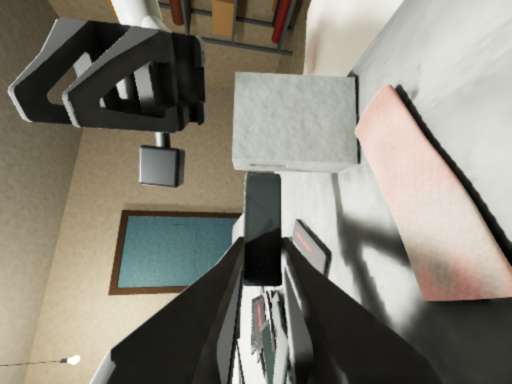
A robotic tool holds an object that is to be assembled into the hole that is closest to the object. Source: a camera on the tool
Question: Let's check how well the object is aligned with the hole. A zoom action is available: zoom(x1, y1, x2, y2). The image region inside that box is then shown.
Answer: zoom(190, 140, 360, 310)
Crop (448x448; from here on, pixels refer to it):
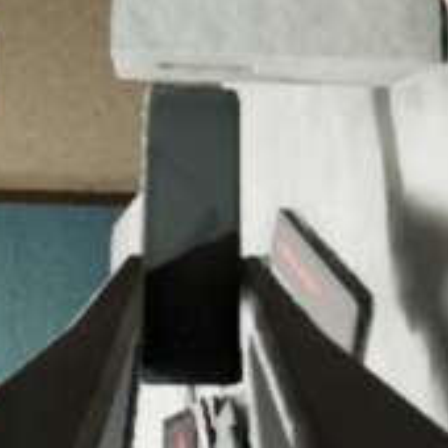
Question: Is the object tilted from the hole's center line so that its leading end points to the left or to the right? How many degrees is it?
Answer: Left, 0.4°
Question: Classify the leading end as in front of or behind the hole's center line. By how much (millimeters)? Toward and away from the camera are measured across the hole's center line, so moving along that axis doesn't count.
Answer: Can't tell exactly from this view: somewhere between 1.0 mm in front and 10.0 mm behind. A closer look or another angle would help.
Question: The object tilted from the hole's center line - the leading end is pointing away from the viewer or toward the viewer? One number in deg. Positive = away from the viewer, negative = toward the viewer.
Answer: 10.5
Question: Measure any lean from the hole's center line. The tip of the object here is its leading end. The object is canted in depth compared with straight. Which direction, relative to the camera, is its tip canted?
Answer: Away from the camera
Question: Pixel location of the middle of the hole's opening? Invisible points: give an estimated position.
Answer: (208, 67)
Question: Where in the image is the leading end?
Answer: (192, 87)
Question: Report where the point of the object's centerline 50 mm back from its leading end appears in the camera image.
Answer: (189, 306)
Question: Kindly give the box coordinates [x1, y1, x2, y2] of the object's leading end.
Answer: [147, 83, 237, 91]
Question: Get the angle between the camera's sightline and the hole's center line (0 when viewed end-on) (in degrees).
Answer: 76.3°
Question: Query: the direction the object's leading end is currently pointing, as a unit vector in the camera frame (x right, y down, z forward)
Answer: [0.02, -0.96, 0.29]
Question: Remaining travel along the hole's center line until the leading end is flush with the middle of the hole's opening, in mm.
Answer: 4.2 mm
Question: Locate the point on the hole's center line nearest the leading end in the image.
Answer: (208, 84)
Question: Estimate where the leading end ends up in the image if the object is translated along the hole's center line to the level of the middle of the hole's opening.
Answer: (192, 70)
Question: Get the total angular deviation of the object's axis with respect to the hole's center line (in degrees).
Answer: 10.5°
